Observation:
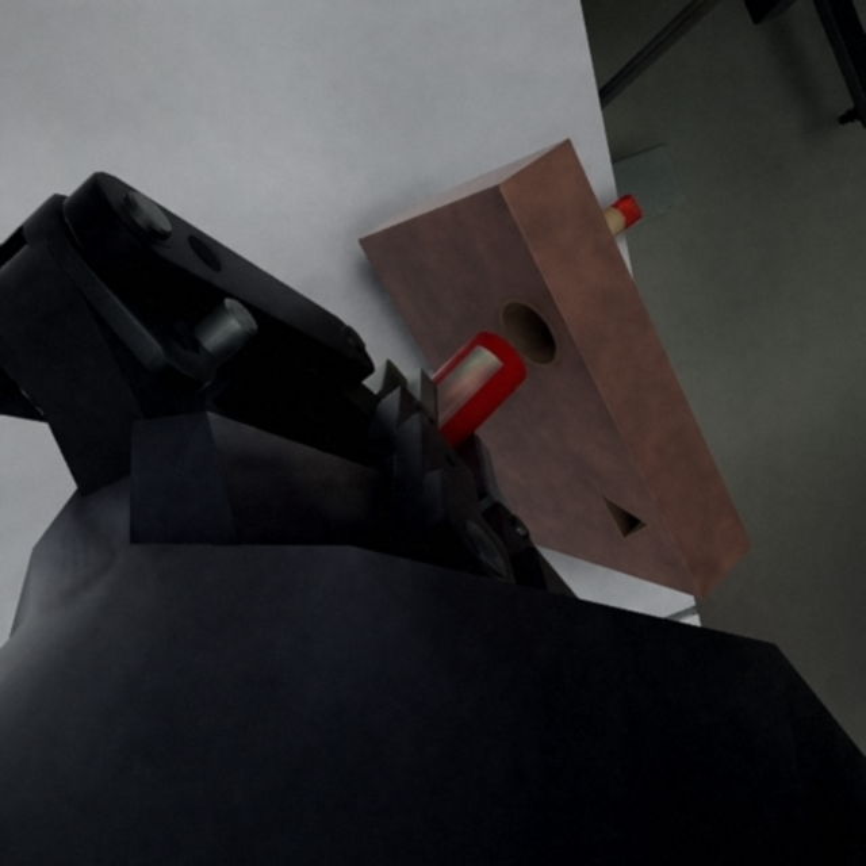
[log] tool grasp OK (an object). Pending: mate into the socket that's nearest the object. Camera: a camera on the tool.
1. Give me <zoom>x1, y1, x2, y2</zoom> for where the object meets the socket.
<zoom>370, 230, 600, 460</zoom>
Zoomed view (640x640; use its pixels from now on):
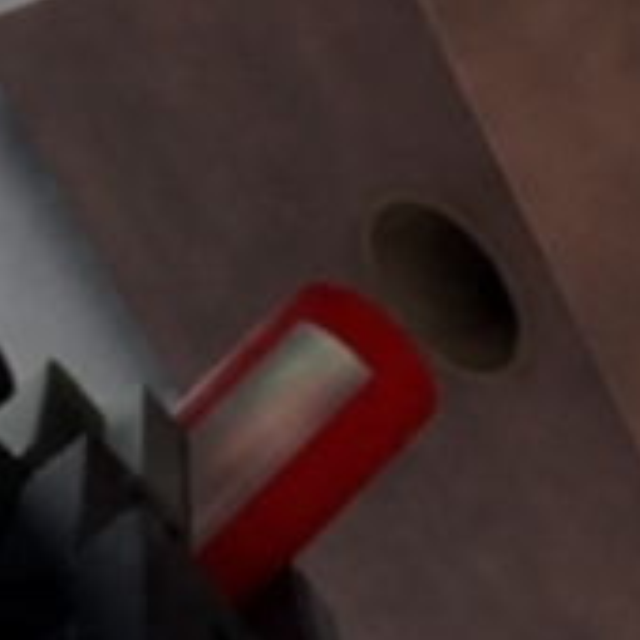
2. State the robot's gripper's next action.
Swing the object's tail end 6° up in the image, pivoting on its leading end. Shift the object 2.2 mm away from the camera. Then guide it straight in.
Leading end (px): (364, 353)
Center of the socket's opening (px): (443, 288)
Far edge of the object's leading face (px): (331, 378)
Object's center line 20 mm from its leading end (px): (213, 505)
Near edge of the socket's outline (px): (487, 253)
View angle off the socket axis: 58°
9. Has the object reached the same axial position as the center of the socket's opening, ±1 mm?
No
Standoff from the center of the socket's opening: 11.6 mm
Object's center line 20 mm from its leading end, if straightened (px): (197, 483)
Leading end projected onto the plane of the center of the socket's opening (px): (455, 282)
